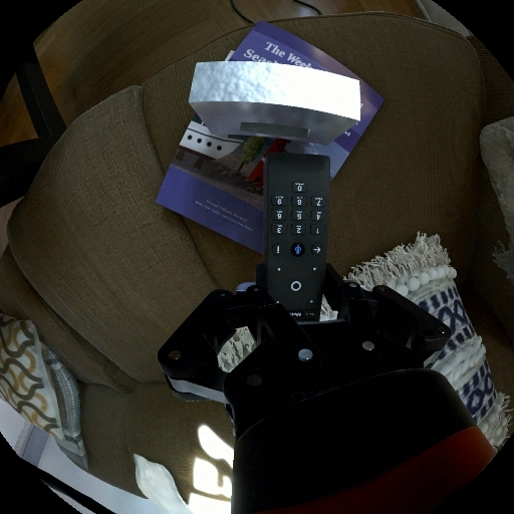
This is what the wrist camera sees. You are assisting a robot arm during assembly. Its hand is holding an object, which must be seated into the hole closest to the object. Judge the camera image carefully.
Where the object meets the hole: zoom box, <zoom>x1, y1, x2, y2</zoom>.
<zoom>150, 50, 450, 350</zoom>
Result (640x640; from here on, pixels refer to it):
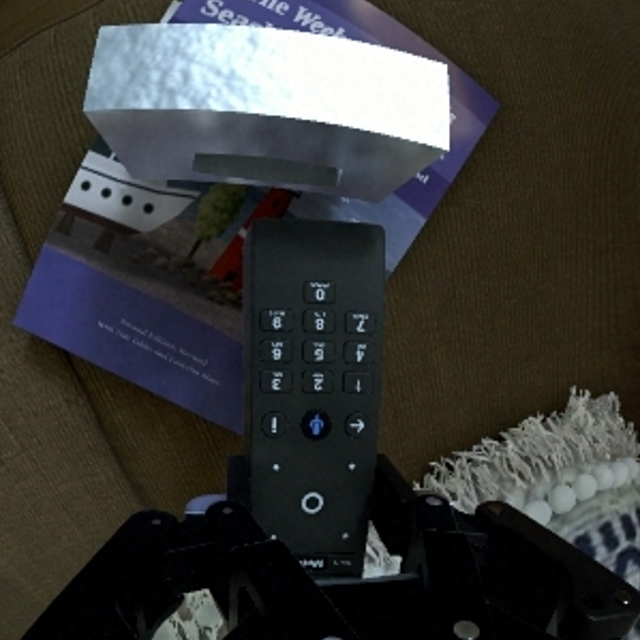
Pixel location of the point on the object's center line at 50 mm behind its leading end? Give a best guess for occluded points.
(313, 369)
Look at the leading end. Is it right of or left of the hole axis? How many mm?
Right, 16.8 mm
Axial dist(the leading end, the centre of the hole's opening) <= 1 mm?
No
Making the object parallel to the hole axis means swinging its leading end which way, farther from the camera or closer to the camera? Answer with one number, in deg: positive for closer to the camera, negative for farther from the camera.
0
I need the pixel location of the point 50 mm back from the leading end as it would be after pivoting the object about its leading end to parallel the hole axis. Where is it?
(300, 368)
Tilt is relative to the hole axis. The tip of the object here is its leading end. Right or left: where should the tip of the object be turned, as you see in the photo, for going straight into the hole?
right
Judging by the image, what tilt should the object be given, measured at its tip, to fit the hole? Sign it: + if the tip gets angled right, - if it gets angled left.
5°
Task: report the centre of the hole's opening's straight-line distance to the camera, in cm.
15.4 cm
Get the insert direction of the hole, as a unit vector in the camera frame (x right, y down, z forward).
[0.09, -0.96, -0.26]
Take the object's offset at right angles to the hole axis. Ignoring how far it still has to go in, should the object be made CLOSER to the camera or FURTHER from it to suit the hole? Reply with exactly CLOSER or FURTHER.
CLOSER
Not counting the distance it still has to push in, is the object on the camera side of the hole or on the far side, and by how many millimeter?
On the far side, 10.1 mm.
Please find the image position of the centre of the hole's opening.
(267, 170)
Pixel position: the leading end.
(314, 224)
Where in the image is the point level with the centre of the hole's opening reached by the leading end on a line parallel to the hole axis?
(317, 184)
